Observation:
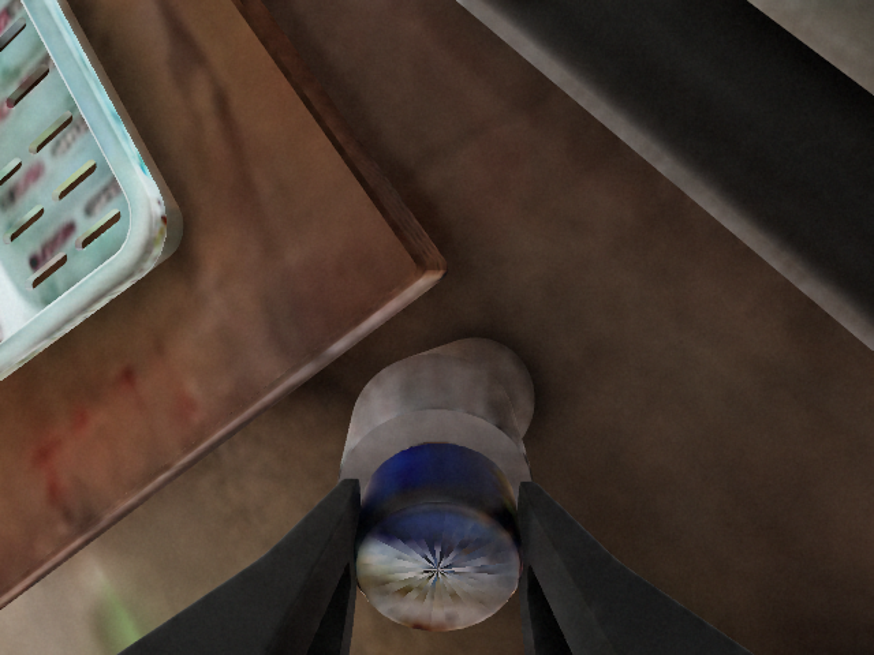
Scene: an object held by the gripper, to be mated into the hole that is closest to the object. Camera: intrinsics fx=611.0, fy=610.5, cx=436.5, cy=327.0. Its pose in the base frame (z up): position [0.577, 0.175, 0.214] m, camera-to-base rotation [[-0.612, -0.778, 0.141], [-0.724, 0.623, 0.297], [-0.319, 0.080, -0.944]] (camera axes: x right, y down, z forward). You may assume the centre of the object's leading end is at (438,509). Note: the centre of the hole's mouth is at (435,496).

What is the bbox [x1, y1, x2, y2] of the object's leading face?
[362, 443, 515, 569]
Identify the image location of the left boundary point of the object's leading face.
(361,511)
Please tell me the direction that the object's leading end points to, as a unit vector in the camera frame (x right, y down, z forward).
[0.00, -0.36, 0.93]
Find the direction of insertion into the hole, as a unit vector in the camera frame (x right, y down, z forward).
[-0.02, -0.34, 0.94]
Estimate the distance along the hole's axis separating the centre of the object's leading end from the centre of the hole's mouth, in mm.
29.3
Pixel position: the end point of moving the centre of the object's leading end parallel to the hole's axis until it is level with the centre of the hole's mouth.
(435,434)
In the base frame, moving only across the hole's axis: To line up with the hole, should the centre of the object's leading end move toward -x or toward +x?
-x
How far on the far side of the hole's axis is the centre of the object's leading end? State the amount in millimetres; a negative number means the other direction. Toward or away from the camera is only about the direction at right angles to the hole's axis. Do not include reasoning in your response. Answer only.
-17.6
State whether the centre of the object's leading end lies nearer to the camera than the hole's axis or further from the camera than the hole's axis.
Nearer
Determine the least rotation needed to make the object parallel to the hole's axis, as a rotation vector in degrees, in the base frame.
[2, 0, 1]
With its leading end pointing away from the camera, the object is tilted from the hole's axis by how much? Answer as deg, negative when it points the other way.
-1
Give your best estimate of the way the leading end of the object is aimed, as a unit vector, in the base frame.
[0.41, 0.05, -0.91]
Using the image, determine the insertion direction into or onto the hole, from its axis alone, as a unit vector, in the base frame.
[0.41, 0.08, -0.91]
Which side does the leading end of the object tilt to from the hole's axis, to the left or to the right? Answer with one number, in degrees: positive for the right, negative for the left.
2
